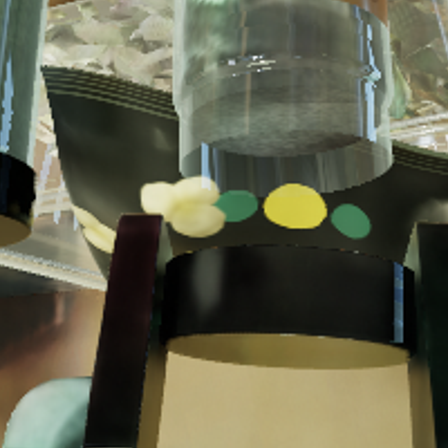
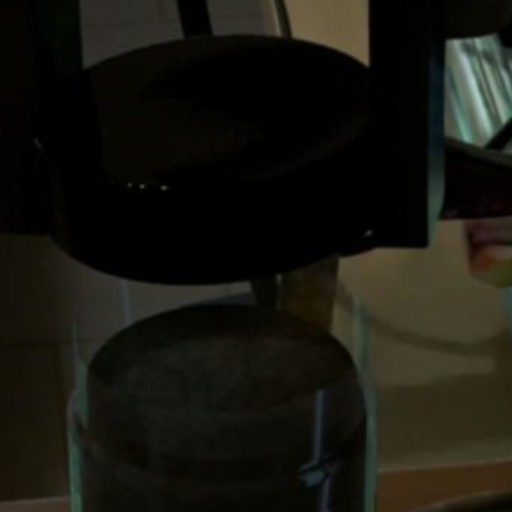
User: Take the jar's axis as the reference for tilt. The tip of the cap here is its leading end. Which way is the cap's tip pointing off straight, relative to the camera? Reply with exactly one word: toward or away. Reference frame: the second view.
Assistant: toward

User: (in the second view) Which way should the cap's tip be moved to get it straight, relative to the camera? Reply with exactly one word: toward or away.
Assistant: away

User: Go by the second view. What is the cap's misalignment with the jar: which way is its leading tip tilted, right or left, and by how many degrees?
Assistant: Right, 5 degrees
